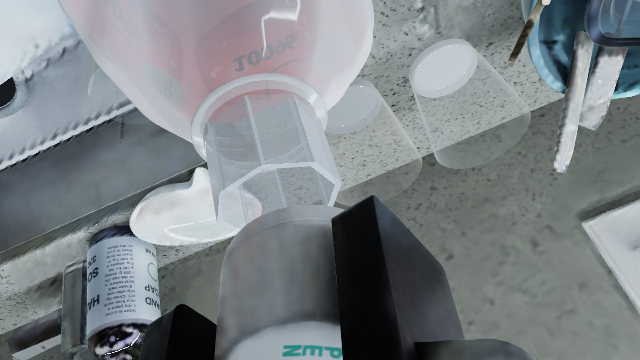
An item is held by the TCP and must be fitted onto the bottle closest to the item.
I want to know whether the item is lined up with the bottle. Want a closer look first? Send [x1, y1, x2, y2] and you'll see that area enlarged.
[150, 0, 500, 350]
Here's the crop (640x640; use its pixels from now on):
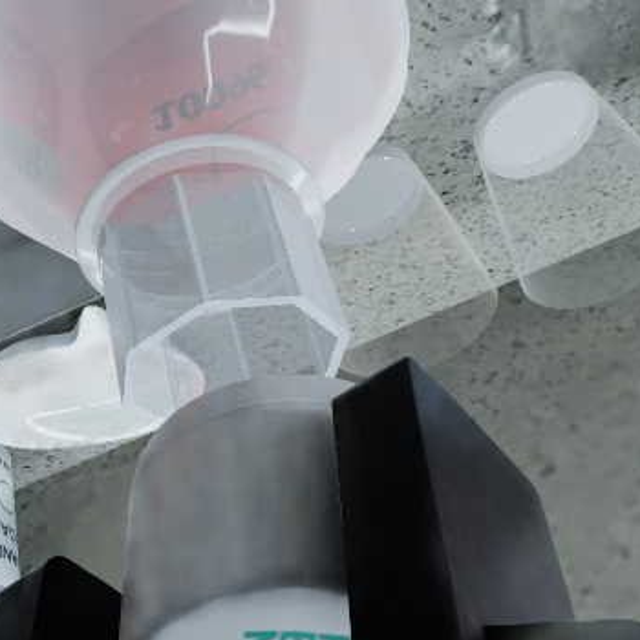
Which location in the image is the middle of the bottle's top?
(236, 370)
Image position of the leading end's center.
(295, 500)
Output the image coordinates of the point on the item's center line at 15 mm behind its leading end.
(295, 621)
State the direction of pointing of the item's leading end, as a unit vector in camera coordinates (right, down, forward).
[-0.01, -0.57, 0.82]
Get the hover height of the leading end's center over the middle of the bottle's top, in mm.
20 mm
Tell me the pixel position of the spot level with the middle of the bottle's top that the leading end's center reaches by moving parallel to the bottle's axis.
(253, 344)
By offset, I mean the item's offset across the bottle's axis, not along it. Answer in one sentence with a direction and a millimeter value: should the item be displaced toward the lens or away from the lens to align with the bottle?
It should be displaced 4 mm away from the lens.
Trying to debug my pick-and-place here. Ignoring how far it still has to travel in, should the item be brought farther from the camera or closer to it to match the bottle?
Farther
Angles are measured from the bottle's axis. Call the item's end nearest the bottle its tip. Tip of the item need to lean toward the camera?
Yes
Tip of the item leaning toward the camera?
No
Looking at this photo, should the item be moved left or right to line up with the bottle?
It should be moved left.
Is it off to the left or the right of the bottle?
right
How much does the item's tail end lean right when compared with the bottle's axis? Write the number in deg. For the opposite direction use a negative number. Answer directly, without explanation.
-11.1
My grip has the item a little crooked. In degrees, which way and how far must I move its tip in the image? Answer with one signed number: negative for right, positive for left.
11.1°
